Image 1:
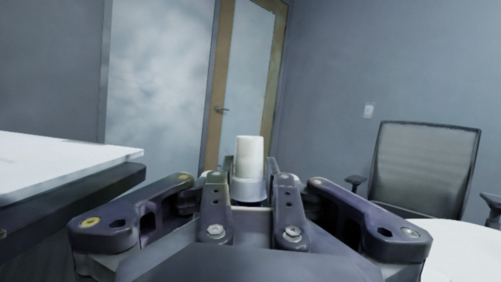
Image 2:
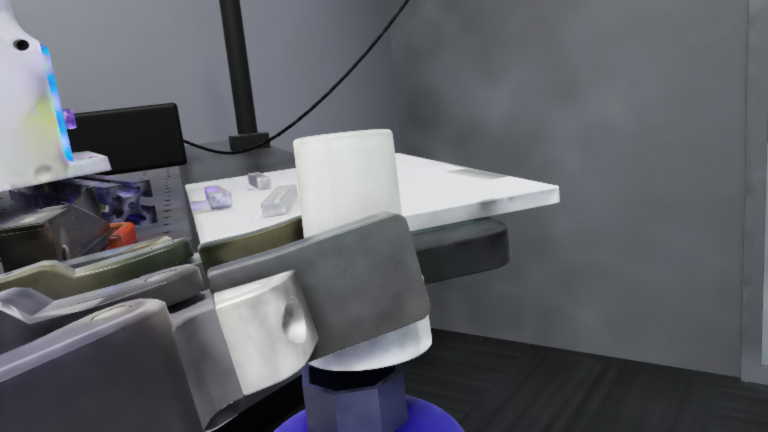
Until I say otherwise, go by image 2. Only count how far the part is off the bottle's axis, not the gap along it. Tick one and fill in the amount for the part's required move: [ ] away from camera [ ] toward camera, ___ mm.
Toward camera, 1 mm

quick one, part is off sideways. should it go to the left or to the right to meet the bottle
to the left

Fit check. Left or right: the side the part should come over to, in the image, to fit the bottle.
Left

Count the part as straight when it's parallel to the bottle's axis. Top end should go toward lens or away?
toward

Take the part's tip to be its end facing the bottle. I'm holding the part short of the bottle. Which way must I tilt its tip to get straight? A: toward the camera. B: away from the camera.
B
